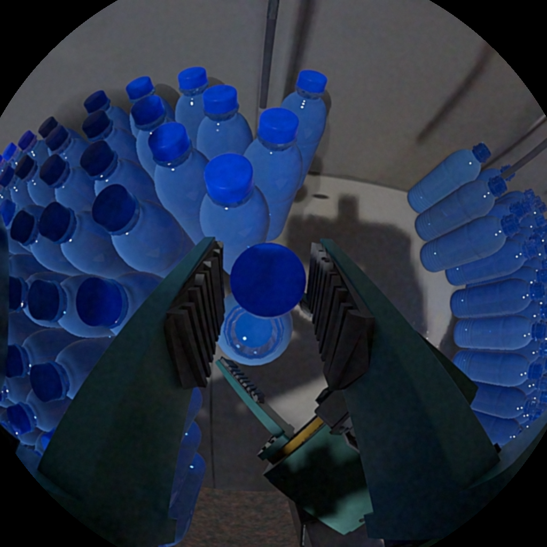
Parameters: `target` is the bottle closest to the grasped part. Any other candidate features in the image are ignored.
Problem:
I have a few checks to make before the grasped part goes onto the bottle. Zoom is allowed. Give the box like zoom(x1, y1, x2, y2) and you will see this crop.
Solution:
zoom(180, 160, 410, 390)
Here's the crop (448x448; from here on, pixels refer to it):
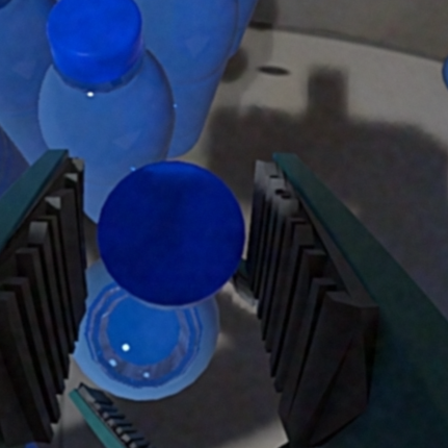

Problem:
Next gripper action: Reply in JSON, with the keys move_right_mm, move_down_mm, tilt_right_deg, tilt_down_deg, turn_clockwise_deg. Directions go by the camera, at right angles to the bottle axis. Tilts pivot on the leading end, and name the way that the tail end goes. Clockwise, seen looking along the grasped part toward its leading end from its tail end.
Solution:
{"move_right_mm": -5.6, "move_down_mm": 20.5, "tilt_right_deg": 4, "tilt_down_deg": 3, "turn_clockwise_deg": 0}
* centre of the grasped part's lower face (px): (171, 242)
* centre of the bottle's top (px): (144, 335)
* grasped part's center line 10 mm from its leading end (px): (171, 233)
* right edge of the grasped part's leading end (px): (238, 242)
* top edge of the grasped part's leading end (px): (171, 178)
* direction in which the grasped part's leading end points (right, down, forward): [-0.03, 0.23, 0.97]

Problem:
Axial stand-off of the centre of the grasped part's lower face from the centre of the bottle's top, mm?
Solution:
Unclear from nearly end-on: roughly 2 to 13 mm. A look from the side would settle it.
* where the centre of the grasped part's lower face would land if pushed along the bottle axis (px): (168, 247)
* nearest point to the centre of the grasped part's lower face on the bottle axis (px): (144, 338)
